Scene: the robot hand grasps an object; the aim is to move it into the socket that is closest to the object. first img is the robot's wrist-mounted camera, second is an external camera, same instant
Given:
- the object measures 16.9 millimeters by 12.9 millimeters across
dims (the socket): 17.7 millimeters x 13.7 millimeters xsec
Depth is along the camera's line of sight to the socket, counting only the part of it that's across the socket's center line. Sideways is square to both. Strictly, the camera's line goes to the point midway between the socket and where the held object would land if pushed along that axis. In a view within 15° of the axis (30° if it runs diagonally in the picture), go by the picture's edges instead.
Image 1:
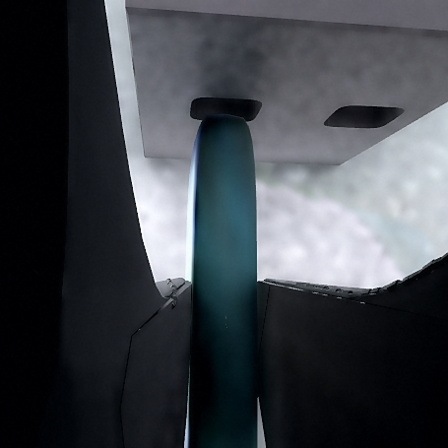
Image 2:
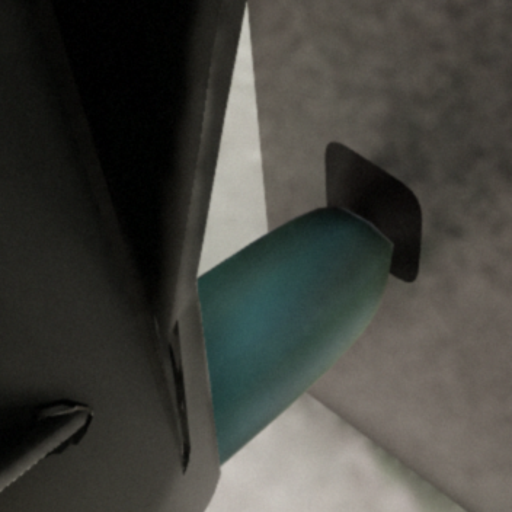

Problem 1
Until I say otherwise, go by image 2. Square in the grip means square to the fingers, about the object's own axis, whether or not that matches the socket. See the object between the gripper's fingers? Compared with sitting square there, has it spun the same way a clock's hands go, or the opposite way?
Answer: It has spun the same way as a clock's hands, by 6°.

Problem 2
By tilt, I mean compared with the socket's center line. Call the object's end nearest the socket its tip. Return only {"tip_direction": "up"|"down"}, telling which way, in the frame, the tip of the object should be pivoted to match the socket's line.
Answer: {"tip_direction": "up"}

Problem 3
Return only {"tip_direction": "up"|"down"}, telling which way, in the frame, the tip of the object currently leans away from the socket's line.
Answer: {"tip_direction": "down"}

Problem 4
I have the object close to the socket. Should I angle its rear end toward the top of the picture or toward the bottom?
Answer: Bottom

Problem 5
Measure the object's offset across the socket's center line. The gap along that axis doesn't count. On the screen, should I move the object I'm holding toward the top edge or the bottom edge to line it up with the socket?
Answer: top

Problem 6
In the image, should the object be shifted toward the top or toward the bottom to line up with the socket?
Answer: Toward the top

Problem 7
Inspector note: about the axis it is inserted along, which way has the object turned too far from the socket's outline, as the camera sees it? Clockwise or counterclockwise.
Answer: clockwise

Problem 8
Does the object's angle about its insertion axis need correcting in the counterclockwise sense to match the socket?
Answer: Yes.

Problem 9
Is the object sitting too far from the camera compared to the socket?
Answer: Yes

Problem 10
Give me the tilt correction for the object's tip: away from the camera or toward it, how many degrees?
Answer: Toward the camera, 9°

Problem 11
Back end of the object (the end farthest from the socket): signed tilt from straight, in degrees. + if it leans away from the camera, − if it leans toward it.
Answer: -9°

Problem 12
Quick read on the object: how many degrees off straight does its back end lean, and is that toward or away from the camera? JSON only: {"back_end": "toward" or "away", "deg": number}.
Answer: {"back_end": "toward", "deg": 9}
